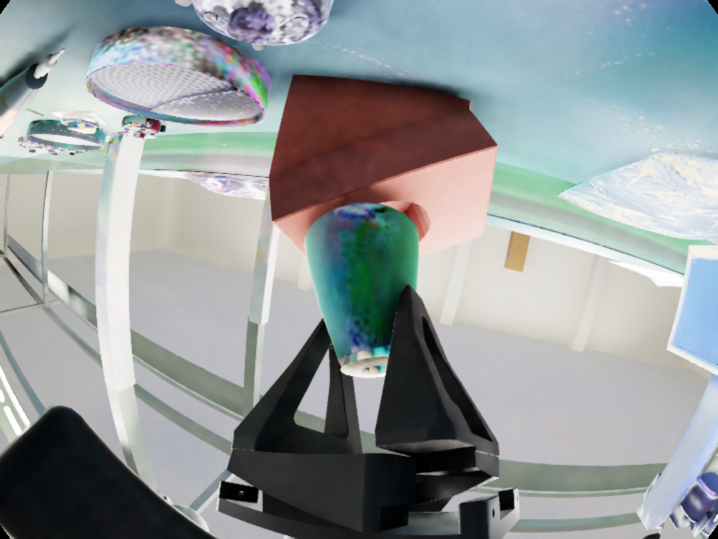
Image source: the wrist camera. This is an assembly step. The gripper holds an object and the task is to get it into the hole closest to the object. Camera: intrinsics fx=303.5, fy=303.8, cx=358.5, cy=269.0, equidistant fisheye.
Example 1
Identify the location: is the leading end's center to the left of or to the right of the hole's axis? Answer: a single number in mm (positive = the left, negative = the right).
+11.6

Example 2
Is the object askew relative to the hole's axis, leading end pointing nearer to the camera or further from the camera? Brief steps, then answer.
If it were straight, the object would be seen about 58° from end-on
It's seen about 50° from end-on
Its tail end leans 58 - 50 = 8° nearer to the camera, so its leading end points further from the camera
Answer: Further

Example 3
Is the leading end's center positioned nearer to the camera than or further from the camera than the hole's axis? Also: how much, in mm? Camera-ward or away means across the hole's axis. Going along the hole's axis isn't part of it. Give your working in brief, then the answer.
Leading end at (361, 239), hole at (381, 236)
Gap along the axis ≈ 8.3 mm
Pushed straight in, it lands at (357, 227)
Its miss has a component of 14.5 px nearer to the camera
Scale that way ≈ 0.92 px/mm
Offset = 14.5 / 0.92 = 15.8 mm
Answer: 15.8 mm nearer

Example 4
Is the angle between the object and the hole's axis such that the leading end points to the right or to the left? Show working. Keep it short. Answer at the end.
Leading end at (361, 239)
50 mm back along its center line: (369, 323)
If it were straight, that would be at (385, 325)
The difference has a component of 14.0 px to the left
At about 2.11 px/mm, that's 14.0 / 2.11 = 6.6 mm
Its tail end leans asin(6.6 / 50) = 8° that way, so its leading end points to the right
Answer: Right
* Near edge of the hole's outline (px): (373, 204)
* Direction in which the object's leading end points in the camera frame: [-0.07, -0.82, 0.57]
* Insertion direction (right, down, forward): [-0.23, -0.86, 0.45]
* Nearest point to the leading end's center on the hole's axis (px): (384, 247)
